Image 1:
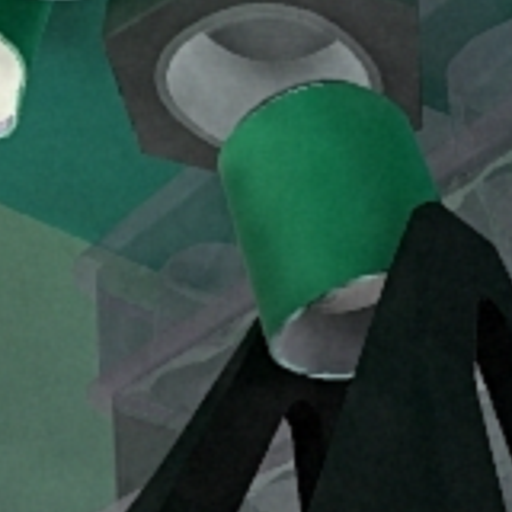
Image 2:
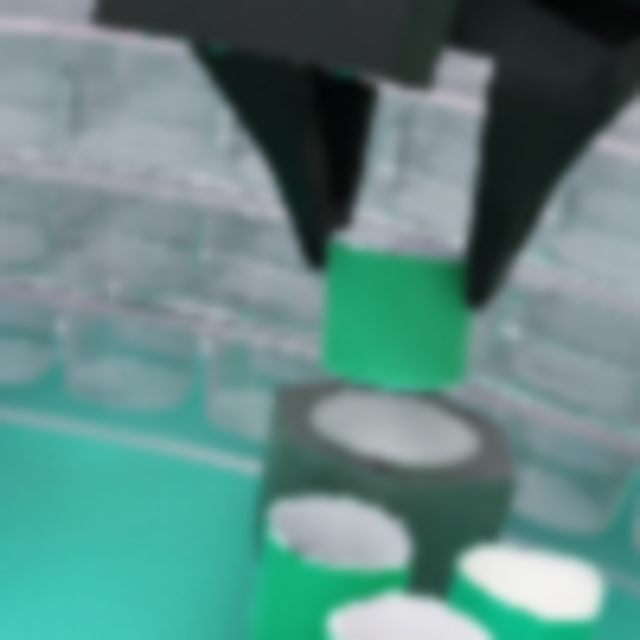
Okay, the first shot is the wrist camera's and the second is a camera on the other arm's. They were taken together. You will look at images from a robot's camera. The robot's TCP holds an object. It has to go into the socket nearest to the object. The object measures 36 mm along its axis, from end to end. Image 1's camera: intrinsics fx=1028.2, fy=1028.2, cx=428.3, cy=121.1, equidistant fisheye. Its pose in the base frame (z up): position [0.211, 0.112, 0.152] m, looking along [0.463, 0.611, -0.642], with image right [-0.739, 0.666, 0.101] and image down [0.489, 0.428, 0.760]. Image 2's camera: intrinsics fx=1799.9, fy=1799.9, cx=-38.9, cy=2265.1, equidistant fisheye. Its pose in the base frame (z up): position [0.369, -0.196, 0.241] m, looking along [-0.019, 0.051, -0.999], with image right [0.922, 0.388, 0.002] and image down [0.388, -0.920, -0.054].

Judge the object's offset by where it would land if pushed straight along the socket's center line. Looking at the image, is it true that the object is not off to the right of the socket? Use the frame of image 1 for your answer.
No
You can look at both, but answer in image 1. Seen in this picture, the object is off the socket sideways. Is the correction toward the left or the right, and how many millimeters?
Toward the left, 6.1 mm
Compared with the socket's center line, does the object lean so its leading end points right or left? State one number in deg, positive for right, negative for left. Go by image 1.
-14
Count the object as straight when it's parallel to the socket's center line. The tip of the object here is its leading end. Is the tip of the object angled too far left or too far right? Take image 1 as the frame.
Too far left
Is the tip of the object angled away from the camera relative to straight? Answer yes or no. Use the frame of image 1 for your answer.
no
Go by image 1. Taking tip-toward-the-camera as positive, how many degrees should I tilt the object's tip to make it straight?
-2 degrees
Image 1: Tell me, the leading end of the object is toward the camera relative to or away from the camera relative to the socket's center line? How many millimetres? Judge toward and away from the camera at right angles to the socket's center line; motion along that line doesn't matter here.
Away, 1.0 mm
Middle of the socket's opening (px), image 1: (269, 88)
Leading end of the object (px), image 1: (309, 128)
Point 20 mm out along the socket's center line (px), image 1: (269, 189)
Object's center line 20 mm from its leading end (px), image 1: (345, 234)
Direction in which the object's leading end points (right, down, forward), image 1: [-0.33, -0.76, 0.56]
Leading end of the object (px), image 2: (391, 387)
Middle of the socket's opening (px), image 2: (395, 427)
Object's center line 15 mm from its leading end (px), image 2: (397, 327)
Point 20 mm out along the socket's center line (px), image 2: (411, 355)
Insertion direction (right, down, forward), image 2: [0.00, 0.05, 1.00]
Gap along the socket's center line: 7.7 mm
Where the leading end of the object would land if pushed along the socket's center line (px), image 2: (386, 415)
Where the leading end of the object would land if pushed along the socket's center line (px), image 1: (308, 91)
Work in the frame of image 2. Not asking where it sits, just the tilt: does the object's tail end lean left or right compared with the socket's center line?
Left
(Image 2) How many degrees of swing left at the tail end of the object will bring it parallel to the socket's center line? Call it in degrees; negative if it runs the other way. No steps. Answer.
-5
